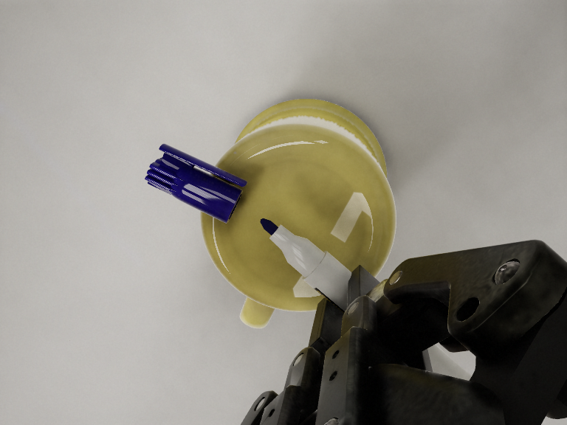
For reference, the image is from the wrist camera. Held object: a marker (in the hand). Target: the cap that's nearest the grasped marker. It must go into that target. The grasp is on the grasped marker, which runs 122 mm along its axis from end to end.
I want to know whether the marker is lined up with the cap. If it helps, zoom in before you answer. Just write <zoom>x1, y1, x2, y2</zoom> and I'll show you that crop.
<zoom>200, 140, 330, 270</zoom>
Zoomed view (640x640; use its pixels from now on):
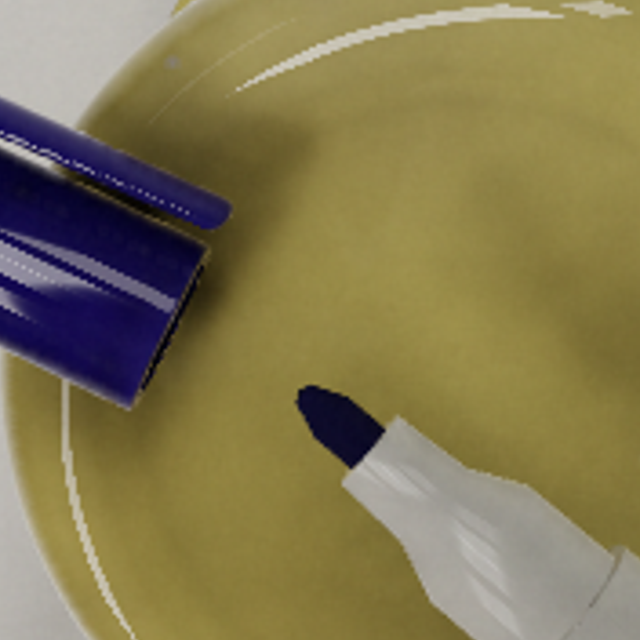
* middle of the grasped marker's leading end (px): (298, 389)
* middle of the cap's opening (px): (171, 328)
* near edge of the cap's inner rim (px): (168, 327)
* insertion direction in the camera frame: [-0.90, -0.43, -0.05]
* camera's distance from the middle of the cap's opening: 19.6 cm
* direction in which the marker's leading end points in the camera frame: [-0.76, -0.65, -0.06]
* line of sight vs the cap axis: 87 degrees
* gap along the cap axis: 11.8 mm
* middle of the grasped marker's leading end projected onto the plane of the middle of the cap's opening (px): (167, 326)

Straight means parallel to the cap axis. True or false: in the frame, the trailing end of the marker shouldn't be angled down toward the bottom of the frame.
True

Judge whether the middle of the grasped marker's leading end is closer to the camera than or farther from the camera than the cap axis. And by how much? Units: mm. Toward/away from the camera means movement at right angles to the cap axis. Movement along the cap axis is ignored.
Hard to tell from this view: somewhere between 32.0 mm closer and 3.0 mm closer. I'd look again from closer, or from another side.
